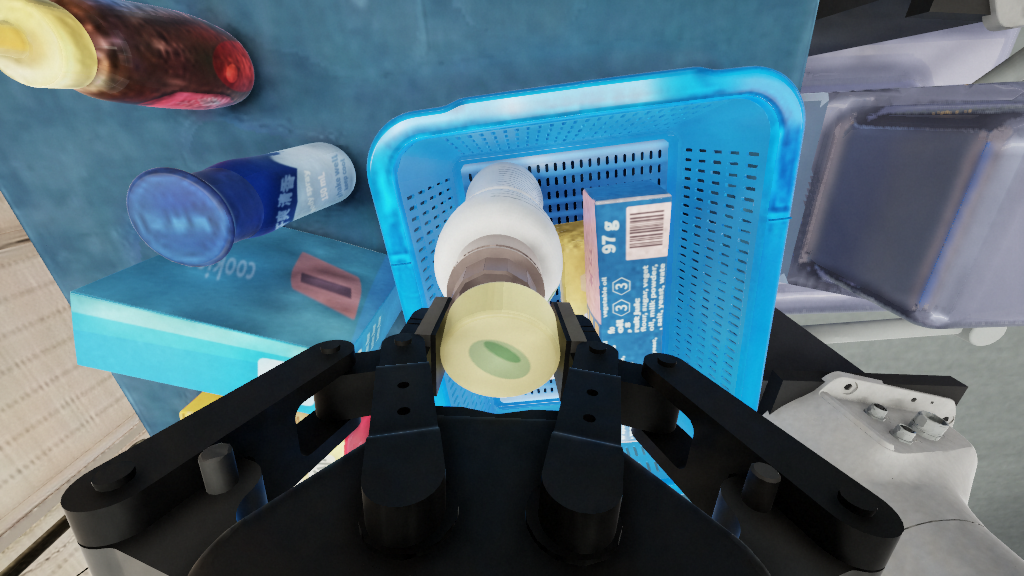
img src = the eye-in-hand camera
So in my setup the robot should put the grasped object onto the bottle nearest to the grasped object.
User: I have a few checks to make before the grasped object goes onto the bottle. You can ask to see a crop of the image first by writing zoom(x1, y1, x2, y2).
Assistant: zoom(380, 230, 580, 430)
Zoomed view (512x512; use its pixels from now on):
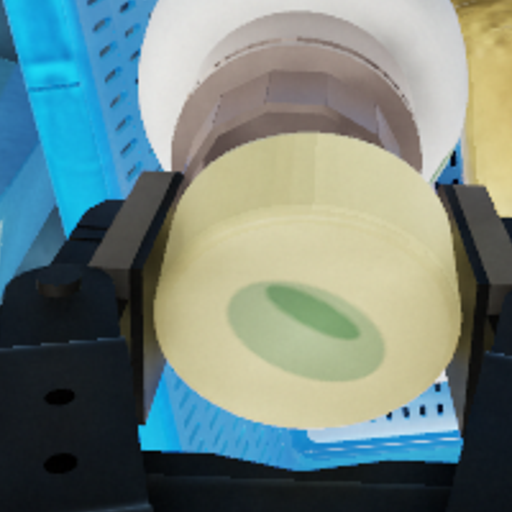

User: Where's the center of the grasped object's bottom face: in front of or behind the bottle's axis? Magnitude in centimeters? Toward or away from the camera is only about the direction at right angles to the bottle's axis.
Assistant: 0.10 cm behind

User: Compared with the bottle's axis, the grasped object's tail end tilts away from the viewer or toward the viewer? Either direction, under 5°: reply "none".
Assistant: away

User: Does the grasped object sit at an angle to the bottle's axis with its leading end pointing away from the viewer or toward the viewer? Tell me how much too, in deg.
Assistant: 11° toward

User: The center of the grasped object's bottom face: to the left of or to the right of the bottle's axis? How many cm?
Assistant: 0.31 cm right

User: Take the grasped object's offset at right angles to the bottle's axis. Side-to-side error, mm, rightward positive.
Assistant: 3.1 mm
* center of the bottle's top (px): (293, 206)
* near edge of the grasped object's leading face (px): (321, 128)
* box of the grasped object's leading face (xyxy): [172, 127, 449, 340]
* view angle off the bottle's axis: 27°
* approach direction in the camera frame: [0.00, -0.41, 0.91]
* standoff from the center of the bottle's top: 0.90 cm
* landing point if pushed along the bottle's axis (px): (313, 213)
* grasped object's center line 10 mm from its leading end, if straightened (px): (309, 279)
